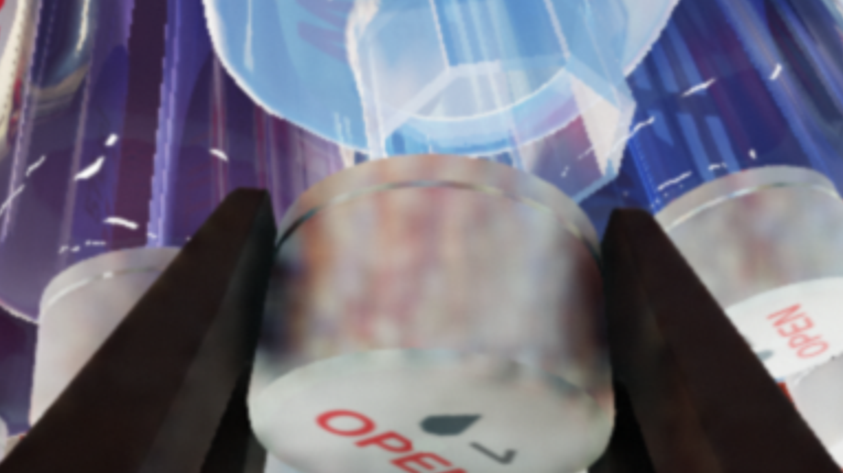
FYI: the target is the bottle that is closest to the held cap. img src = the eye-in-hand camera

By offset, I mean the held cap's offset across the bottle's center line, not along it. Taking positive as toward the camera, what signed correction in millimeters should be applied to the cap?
+7 mm

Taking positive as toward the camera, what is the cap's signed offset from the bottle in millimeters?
-7 mm

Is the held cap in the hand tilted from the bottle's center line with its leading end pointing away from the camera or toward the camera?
away

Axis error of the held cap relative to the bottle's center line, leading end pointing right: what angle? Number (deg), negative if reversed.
10

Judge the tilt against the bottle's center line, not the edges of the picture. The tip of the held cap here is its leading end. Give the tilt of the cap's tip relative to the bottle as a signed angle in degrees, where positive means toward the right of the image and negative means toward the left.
+10°
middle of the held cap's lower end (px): x=437, y=261
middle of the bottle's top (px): x=501, y=158
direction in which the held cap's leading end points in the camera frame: [0.04, -0.80, 0.60]
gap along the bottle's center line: 6 mm
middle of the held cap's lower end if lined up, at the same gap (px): x=513, y=203
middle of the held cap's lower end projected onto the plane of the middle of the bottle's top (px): x=429, y=218
